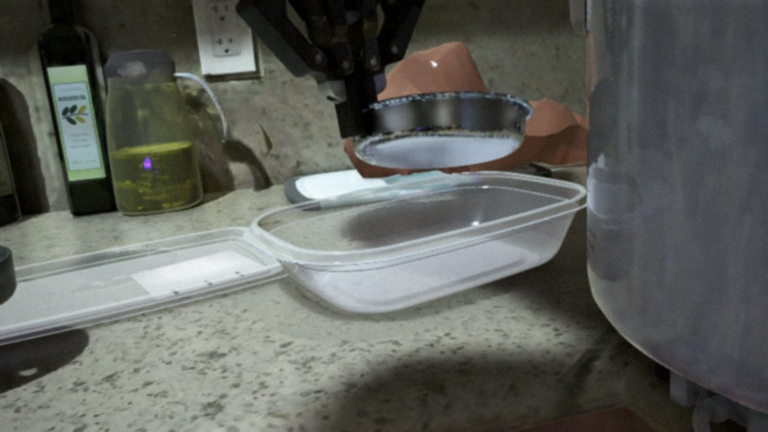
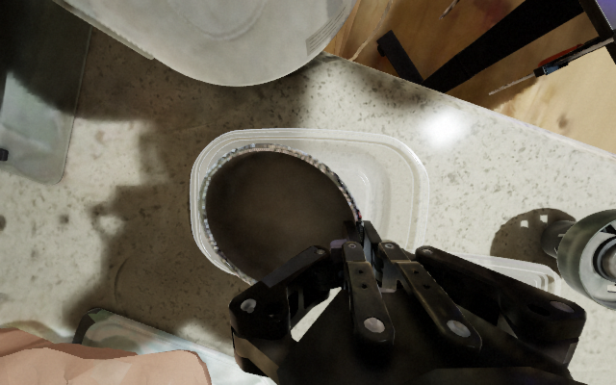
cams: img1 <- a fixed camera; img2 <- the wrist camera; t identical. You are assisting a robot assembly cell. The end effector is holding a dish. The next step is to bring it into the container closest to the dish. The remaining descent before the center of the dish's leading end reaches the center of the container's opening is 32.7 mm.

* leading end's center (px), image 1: [438, 156]
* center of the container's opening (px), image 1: [422, 204]
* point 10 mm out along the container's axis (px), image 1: [421, 190]
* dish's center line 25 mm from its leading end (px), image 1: [436, 121]
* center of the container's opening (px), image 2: [305, 210]
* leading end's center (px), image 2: [286, 215]
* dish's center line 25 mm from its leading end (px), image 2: [275, 230]
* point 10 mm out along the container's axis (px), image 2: [305, 212]
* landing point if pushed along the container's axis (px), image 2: [290, 207]
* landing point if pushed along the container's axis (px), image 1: [441, 201]
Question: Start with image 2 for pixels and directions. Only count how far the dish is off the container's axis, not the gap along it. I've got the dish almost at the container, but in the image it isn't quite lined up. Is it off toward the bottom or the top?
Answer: top
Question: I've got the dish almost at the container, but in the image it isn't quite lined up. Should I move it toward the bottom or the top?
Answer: bottom
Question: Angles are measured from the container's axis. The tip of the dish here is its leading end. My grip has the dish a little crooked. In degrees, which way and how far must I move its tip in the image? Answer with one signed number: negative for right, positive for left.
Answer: 12°
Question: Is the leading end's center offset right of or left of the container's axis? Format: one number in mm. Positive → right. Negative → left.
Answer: -15.1
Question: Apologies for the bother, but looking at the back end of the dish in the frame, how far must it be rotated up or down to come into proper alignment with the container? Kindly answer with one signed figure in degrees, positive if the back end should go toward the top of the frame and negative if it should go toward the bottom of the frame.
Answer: +15°
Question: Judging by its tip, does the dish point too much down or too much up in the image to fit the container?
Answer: up
